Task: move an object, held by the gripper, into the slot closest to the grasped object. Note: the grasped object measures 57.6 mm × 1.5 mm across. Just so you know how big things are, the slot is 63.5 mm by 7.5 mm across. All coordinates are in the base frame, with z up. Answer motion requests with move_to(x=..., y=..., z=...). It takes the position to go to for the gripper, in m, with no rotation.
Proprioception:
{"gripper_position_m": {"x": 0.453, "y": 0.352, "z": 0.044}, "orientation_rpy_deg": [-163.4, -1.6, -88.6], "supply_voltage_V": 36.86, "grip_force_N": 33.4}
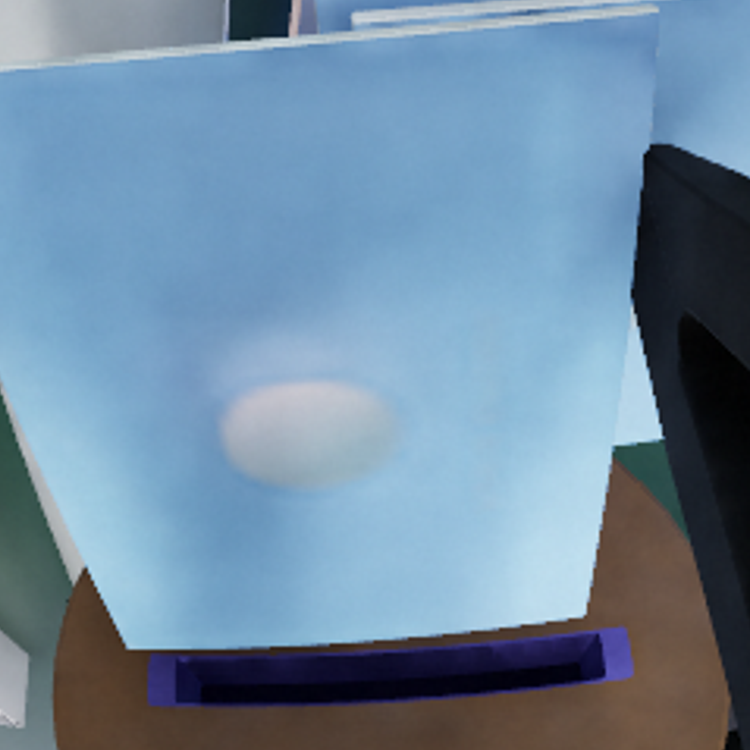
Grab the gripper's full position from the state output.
{"x": 0.453, "y": 0.352, "z": 0.044}
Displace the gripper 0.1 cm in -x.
move_to(x=0.452, y=0.352, z=0.044)
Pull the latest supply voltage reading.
36.86 V
